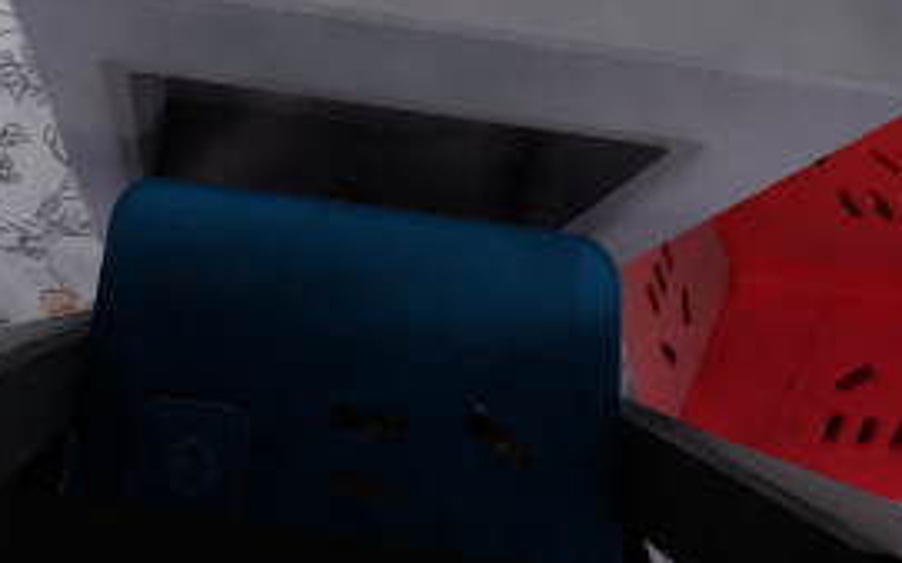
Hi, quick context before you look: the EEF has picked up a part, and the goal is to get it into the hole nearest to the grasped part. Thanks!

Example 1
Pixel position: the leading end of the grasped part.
[350, 227]

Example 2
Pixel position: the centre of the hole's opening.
[360, 181]

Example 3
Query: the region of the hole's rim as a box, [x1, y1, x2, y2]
[126, 69, 674, 257]

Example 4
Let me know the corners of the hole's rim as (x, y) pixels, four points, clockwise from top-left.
[126, 69], [674, 148], [522, 257], [147, 203]

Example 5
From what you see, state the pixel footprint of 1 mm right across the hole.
7.0

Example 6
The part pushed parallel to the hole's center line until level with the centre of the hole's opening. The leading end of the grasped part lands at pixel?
[354, 185]

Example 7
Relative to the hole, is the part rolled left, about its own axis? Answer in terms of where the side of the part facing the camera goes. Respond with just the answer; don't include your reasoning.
Yes

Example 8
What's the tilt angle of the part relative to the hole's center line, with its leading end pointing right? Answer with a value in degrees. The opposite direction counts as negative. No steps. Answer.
1

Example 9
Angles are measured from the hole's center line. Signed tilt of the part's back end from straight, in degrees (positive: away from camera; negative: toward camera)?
+8°

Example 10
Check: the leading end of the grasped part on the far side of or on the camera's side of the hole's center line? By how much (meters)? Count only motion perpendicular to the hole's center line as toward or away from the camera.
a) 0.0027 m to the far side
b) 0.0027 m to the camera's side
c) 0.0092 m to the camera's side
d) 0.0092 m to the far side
a
